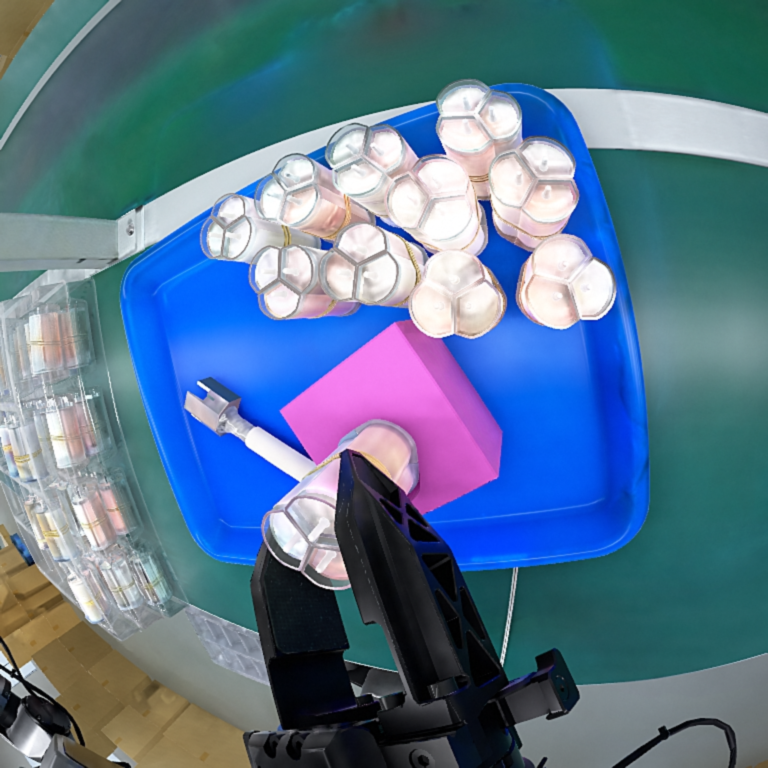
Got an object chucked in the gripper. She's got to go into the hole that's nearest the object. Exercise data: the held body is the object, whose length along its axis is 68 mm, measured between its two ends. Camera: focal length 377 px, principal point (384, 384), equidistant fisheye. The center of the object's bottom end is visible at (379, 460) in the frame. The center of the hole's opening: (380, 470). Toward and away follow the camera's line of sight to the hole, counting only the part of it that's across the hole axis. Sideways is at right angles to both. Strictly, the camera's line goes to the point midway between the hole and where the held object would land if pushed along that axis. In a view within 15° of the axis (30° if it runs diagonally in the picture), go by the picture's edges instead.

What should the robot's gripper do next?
Shift the object 3.1 mm right and 4.0 mm farther from the camera. Then guide it straight in.

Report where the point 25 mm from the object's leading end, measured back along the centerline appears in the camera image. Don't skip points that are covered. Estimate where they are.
(358, 487)

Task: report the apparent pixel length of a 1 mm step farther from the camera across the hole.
1.9

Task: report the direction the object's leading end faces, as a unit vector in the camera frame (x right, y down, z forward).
[0.30, -0.22, 0.93]

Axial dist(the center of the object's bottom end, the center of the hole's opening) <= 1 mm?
yes

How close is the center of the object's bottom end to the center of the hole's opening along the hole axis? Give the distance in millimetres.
0.8 mm

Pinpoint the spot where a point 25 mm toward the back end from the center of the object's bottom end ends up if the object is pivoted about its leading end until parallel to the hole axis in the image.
(356, 486)
